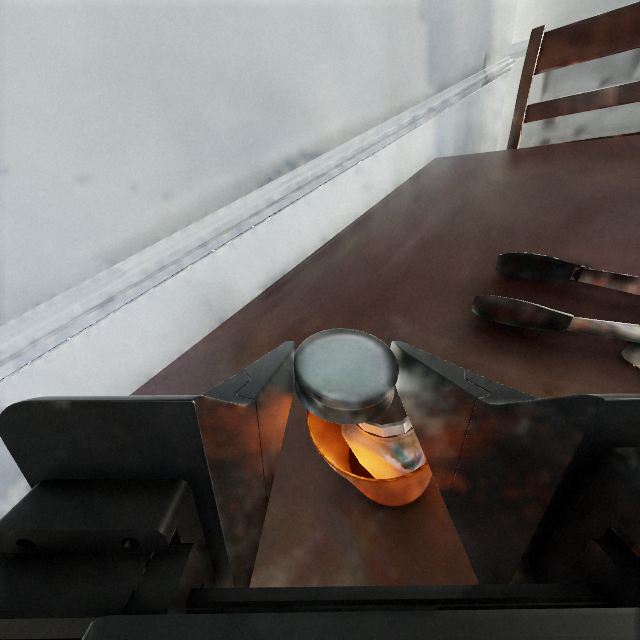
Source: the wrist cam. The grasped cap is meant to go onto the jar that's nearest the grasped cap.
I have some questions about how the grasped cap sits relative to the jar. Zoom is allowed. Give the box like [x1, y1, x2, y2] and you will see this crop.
[270, 290, 490, 510]
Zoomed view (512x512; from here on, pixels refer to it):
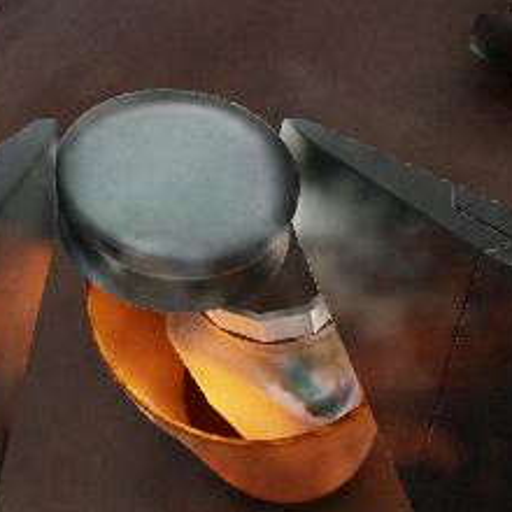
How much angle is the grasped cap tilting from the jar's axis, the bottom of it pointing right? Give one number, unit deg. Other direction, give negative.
-17
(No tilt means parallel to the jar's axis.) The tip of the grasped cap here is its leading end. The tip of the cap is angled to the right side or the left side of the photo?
It is angled to the left side.
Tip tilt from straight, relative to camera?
6° toward the camera.
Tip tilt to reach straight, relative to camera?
6° away from the camera.
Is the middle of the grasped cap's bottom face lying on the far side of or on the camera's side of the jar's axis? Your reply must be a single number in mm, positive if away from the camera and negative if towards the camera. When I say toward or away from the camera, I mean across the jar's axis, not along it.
-1.9
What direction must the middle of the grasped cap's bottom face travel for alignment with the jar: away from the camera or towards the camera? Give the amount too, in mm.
Away, 1.9 mm
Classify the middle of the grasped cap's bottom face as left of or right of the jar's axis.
Left
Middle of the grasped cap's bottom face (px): (171,210)
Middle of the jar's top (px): (260,233)
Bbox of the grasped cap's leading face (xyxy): [56, 135, 289, 315]
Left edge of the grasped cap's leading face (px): (55,216)
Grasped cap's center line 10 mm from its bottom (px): (174,170)
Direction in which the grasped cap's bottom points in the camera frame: [-0.01, 0.83, 0.56]
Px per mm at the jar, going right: 5.0
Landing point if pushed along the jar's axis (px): (189,260)
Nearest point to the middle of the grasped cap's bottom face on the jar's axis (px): (249,181)
